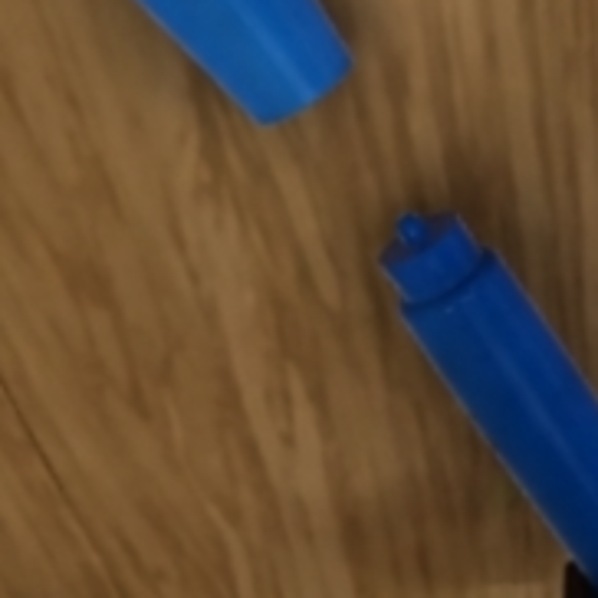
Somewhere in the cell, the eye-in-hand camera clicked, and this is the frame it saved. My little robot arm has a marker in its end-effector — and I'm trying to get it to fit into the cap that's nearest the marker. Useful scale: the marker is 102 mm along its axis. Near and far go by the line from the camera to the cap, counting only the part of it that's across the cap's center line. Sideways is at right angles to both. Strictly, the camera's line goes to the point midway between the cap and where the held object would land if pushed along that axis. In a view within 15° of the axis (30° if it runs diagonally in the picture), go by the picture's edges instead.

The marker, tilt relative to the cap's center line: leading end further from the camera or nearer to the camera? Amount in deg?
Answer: further, 5.0 degrees
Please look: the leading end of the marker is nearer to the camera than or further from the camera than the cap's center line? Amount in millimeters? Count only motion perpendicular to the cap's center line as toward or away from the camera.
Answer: nearer, 3.6 mm
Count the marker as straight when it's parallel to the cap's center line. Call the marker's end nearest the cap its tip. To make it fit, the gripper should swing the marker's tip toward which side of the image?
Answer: Left
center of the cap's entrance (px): (306, 91)
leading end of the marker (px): (402, 215)
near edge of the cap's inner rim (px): (313, 101)
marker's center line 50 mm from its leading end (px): (576, 467)
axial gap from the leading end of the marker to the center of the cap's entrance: 19.3 mm
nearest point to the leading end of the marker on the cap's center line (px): (396, 208)
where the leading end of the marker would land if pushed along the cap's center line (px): (309, 96)
